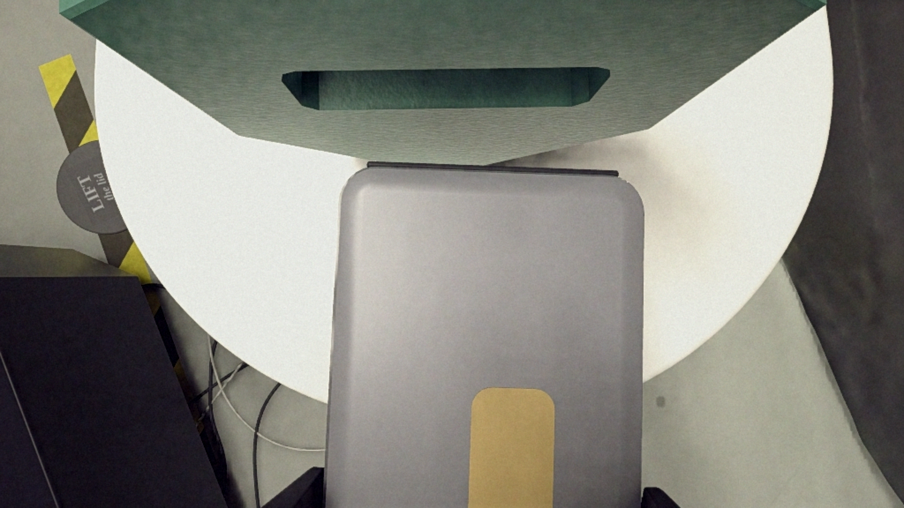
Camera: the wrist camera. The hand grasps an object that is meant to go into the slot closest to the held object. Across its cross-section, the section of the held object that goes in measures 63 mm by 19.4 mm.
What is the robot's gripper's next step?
Swing the object's back end 3 degrees right, pivoting on its leading end. Move the object 9.2 mm left. Then push it straight in.
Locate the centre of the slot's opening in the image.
(446, 90)
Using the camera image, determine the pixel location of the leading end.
(490, 172)
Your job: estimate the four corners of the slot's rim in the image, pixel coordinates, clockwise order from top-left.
(273, 71), (618, 66), (584, 106), (305, 110)
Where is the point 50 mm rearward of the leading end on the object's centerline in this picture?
(483, 405)
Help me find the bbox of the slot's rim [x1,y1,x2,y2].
[273, 66, 618, 110]
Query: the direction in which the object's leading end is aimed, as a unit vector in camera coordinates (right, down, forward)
[0.04, -1.00, 0.07]
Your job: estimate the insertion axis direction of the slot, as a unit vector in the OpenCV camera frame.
[-0.02, -1.00, 0.04]
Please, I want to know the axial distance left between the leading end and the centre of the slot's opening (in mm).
18.5 mm
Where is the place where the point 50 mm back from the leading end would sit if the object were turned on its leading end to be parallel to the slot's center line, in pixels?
(496, 404)
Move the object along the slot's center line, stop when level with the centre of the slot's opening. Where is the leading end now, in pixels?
(488, 89)
